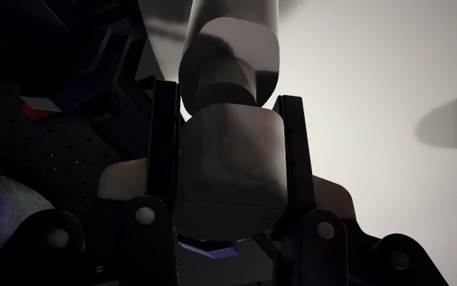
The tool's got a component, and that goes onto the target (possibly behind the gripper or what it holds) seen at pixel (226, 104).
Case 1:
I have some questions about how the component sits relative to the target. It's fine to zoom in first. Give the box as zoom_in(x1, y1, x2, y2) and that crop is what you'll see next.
zoom_in(130, 20, 330, 220)
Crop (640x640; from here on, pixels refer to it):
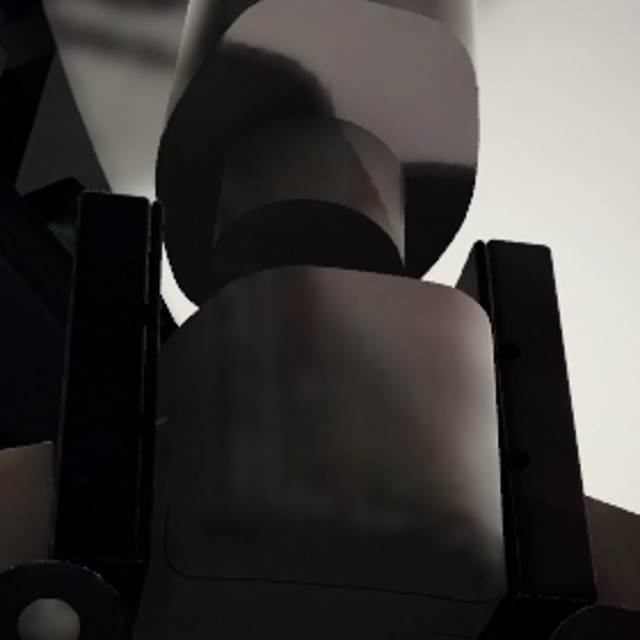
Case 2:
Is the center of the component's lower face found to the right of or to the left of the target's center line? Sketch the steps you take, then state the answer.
Leading end at (309, 405), target at (307, 269)
Gap along the axis ≈ 14.1 mm
Pushed straight on, it lands at (317, 290)
Its miss has a component of 11.3 px to the right
Scale that way ≈ 10.57 px/mm
Offset = 11.3 / 10.57 = 1.1 mm
Final answer: right
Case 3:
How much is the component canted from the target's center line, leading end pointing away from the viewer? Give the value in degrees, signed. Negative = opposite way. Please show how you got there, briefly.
If it were straight, the component would be seen about 51° from end-on
It's seen about 62° from end-on
Its rear end leans 62 - 51 = 11° away from the viewer, so its leading end points toward the viewer
Final answer: -11
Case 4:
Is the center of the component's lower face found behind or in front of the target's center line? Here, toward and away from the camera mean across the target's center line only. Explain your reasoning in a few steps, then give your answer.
Leading end at (309, 405), target at (307, 269)
Gap along the axis ≈ 14.1 mm
Pushed straight on, it lands at (317, 290)
Its miss has a component of 19.7 px away from the viewer
Scale that way ≈ 7.28 px/mm
Offset = 19.7 / 7.28 = 2.7 mm
Final answer: behind
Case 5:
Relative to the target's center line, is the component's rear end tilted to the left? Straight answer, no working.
no
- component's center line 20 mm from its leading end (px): (309, 616)
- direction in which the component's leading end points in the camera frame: [0.00, -0.88, 0.48]
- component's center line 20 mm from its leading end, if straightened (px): (297, 596)
